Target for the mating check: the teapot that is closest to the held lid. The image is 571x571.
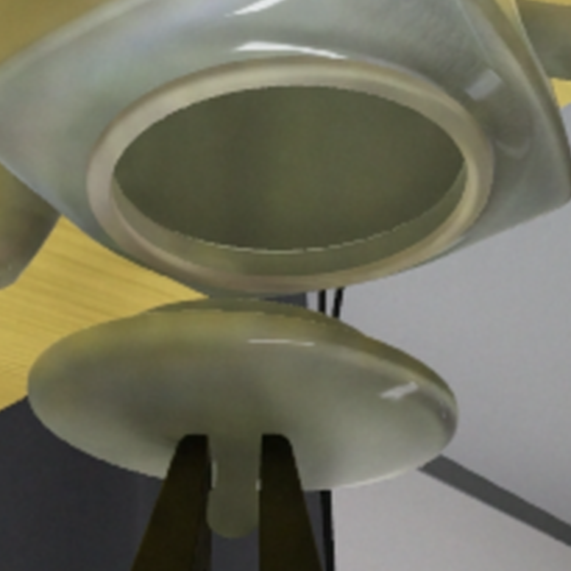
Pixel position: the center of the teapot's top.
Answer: (290, 201)
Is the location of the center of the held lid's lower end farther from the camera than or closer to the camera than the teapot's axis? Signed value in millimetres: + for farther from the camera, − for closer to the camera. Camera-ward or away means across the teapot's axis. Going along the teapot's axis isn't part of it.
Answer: 26
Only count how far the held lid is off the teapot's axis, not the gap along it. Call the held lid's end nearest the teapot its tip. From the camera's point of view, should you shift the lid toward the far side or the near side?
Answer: The near side
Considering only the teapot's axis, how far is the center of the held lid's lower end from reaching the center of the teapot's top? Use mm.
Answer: 9 mm
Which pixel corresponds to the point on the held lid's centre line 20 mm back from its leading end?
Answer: (234, 505)
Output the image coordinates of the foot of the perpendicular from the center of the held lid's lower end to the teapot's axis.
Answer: (293, 269)
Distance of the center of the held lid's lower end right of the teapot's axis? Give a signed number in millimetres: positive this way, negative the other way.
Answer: -6
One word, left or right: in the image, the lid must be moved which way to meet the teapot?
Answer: right
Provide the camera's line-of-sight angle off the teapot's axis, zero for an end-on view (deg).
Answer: 57.1°
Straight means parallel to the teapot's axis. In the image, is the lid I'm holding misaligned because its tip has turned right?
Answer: Yes
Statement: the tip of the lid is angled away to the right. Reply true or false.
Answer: true
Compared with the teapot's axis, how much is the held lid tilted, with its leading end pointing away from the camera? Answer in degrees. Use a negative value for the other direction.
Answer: 0.8
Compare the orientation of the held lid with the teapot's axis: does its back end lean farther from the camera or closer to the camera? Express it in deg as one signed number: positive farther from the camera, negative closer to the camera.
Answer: -0.8
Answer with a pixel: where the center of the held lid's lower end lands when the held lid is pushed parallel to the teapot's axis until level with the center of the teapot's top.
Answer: (246, 302)
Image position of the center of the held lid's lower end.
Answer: (247, 362)
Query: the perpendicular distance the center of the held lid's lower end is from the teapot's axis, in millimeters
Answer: 27 mm
